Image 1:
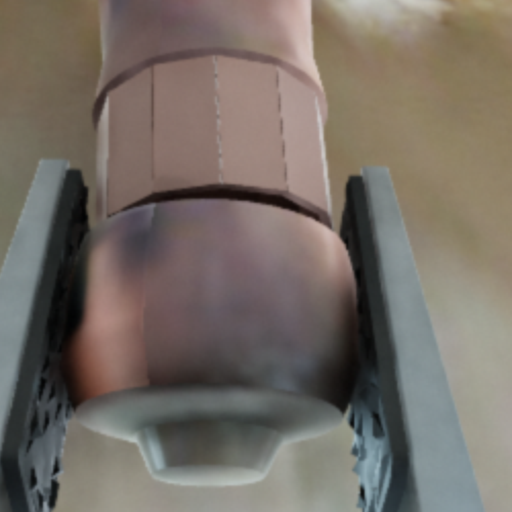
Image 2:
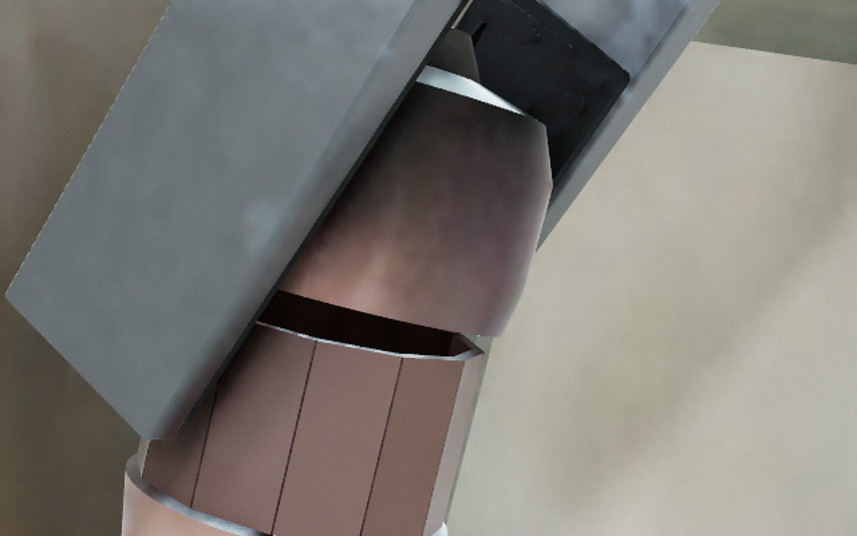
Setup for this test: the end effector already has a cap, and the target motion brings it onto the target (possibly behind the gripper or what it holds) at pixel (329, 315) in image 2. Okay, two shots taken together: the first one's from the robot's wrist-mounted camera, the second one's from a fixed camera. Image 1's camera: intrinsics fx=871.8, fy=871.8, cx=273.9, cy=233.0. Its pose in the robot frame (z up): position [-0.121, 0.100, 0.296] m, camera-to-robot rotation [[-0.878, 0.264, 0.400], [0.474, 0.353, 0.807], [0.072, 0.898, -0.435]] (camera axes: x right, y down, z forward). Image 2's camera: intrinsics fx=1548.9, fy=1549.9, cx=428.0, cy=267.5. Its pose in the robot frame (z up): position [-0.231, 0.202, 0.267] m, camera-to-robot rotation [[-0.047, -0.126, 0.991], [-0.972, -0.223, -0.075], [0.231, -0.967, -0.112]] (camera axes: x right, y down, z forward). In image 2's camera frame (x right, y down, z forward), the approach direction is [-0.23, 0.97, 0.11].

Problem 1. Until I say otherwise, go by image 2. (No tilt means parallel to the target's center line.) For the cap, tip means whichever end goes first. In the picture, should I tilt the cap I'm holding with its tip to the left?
No
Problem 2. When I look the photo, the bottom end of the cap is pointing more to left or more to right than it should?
left
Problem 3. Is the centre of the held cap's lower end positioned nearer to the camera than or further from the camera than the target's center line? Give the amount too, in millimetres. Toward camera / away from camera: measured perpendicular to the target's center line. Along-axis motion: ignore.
0.6 mm further
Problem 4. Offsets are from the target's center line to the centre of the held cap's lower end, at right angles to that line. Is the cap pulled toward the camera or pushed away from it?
pushed
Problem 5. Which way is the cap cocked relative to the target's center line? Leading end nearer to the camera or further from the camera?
Nearer
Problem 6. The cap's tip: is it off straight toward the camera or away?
Toward, by 4°.
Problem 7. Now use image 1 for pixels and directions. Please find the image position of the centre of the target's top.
(217, 241)
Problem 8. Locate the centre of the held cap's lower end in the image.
(215, 261)
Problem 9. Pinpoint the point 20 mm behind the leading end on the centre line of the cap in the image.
(210, 396)
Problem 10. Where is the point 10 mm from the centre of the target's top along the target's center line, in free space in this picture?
(220, 306)
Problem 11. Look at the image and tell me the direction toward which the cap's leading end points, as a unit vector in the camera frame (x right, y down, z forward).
[0.00, -0.90, 0.43]
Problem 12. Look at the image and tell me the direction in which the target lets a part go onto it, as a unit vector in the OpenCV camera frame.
[-0.07, -0.90, 0.43]
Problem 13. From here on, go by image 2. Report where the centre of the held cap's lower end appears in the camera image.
(334, 289)
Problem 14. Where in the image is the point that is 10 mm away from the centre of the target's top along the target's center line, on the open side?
(349, 227)
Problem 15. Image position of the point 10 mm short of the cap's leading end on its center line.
(357, 201)
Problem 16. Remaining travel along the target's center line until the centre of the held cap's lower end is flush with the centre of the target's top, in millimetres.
2.9 mm
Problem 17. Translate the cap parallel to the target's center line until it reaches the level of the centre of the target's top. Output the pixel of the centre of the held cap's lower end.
(328, 314)
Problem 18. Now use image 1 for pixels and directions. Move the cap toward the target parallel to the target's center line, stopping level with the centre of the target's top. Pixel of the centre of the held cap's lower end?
(214, 243)
